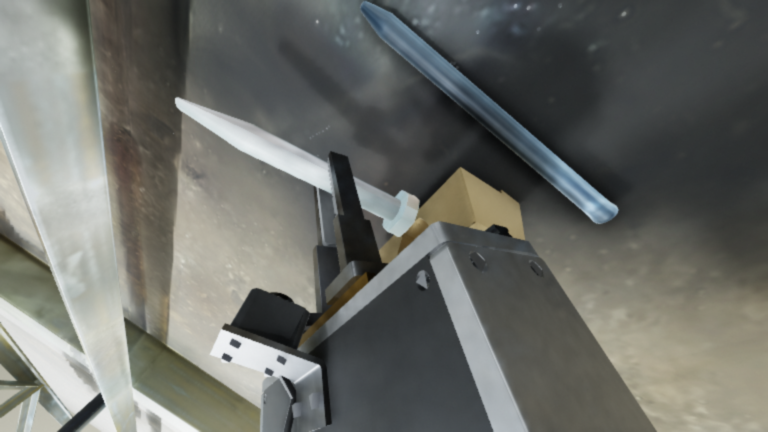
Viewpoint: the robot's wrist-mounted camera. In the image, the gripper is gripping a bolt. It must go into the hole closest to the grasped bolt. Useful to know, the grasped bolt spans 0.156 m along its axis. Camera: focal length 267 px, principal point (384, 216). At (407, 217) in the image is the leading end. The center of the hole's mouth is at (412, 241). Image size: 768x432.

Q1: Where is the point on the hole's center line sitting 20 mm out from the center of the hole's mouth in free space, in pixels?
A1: (390, 230)

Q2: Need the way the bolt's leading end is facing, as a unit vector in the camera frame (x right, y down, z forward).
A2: [0.85, 0.41, 0.33]

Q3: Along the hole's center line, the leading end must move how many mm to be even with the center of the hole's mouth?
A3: 12.3 mm

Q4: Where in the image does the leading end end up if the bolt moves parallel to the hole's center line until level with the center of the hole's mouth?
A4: (420, 223)

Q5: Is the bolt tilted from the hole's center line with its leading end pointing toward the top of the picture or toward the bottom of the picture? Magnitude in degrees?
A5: 1° up

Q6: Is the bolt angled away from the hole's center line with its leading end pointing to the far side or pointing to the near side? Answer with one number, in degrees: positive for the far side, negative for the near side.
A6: 1
